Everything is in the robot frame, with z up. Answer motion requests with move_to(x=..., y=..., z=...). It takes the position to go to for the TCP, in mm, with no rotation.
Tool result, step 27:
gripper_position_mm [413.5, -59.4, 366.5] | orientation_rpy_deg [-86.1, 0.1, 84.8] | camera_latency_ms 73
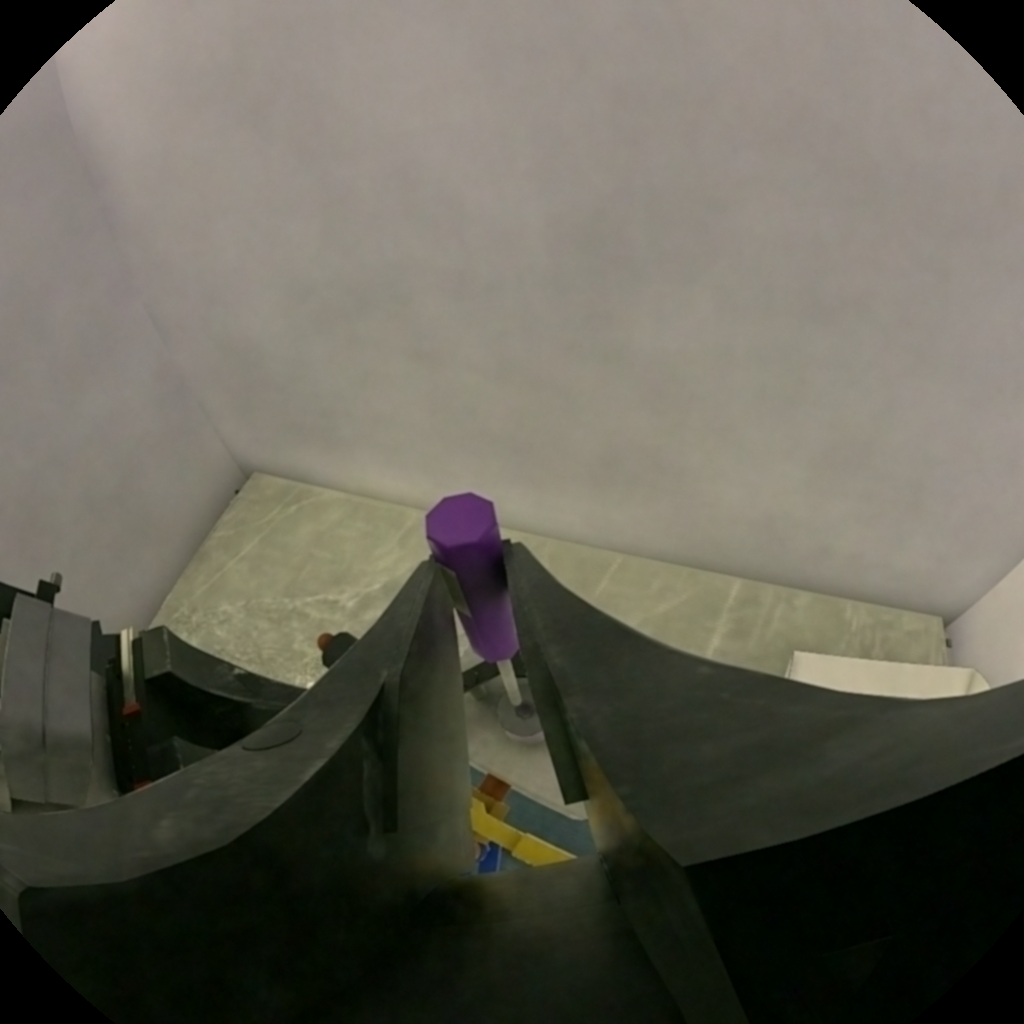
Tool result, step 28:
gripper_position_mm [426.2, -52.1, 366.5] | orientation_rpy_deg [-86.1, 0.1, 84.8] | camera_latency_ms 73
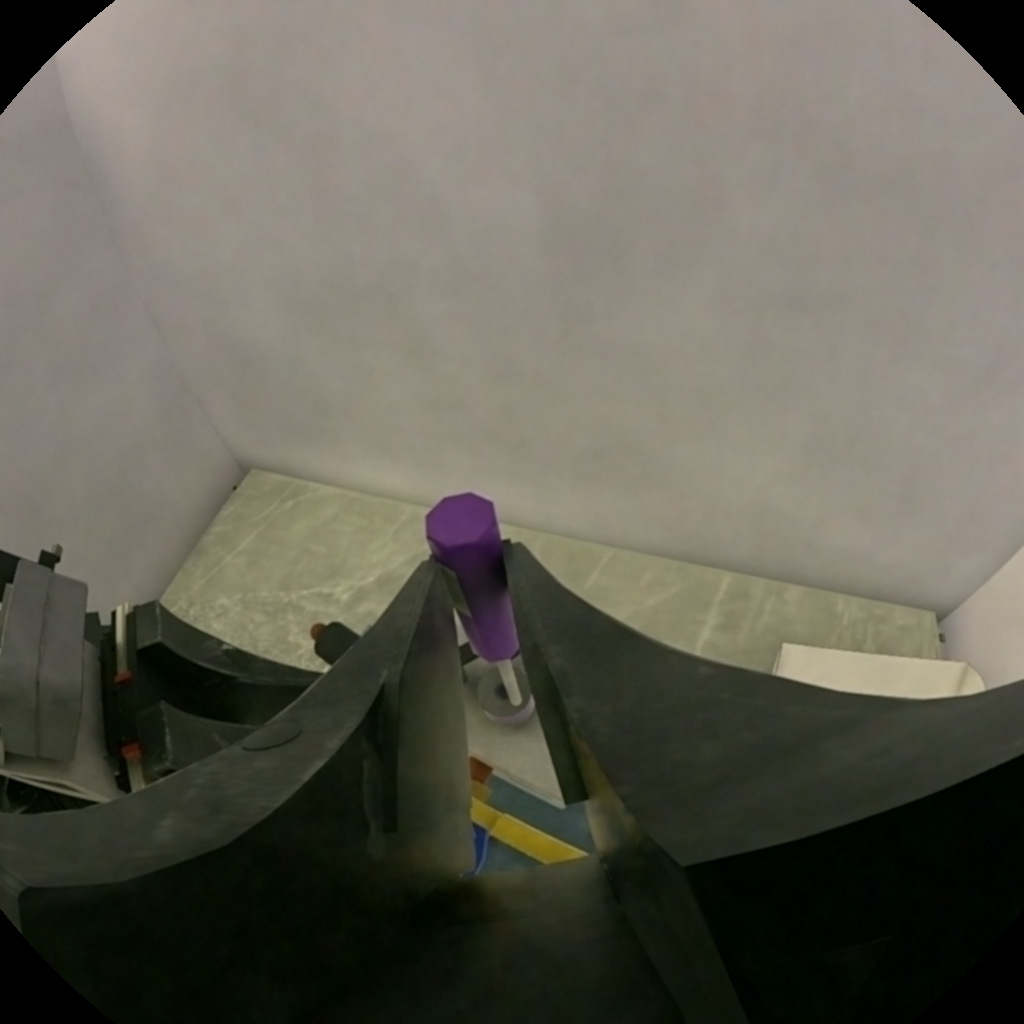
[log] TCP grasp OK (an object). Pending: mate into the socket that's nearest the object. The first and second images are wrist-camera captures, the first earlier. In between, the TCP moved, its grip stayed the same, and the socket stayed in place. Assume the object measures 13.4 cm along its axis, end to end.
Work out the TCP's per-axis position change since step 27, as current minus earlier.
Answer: [12.7, 7.3, 0.0]

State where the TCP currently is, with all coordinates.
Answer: [426.2, -52.1, 366.5]

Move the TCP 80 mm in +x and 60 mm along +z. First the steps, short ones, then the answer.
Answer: Now at [426.2, -52.1, 366.5]
Move by [80.0, 0.0, 60.0]
x: 426.2 + 80.0 = 506.2
y: -52.1 + 0.0 = -52.1
z: 366.5 + 60.0 = 426.5
So: move_to(x=506.2, y=-52.1, z=426.5)
